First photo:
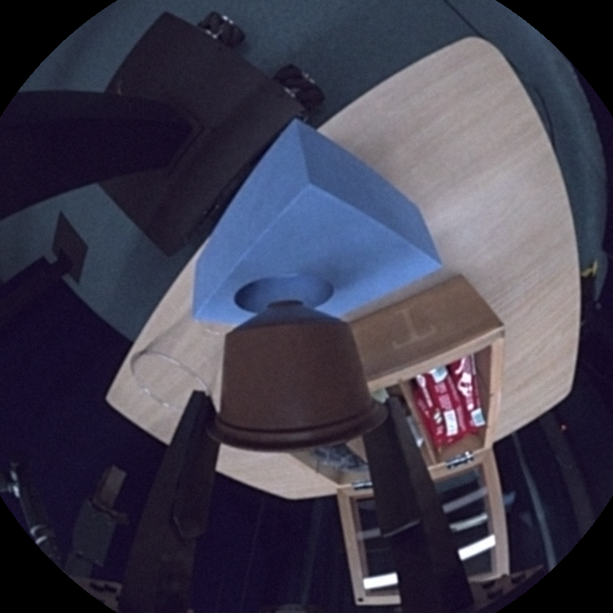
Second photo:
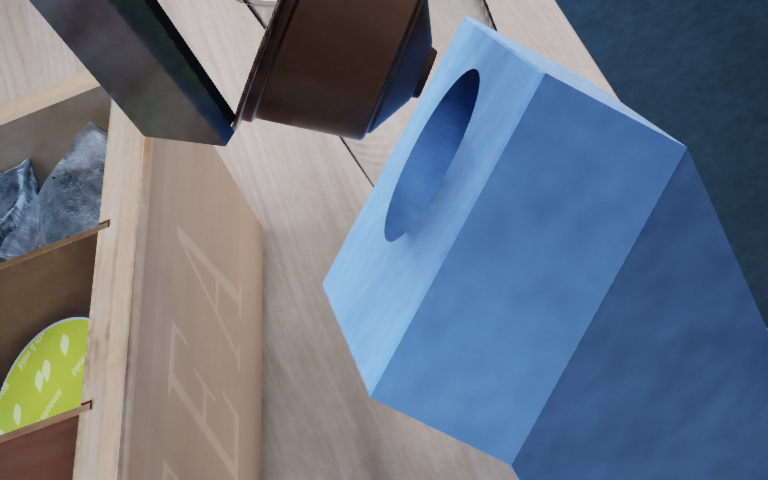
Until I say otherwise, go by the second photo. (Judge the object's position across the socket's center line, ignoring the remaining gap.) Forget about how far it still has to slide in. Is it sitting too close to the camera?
Yes
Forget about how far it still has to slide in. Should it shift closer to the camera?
No
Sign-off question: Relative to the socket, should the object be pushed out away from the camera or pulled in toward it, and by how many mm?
Out away from the camera, 26.4 mm
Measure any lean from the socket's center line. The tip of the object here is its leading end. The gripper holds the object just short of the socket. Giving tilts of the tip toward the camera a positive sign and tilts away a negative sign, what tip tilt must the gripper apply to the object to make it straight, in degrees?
-10°
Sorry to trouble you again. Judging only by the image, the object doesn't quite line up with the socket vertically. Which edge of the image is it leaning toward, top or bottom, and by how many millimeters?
Top, 15.7 mm
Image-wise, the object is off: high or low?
High
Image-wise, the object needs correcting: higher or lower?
Lower
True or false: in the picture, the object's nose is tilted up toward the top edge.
True
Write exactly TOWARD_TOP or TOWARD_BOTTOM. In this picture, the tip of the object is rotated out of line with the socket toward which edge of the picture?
TOWARD_TOP
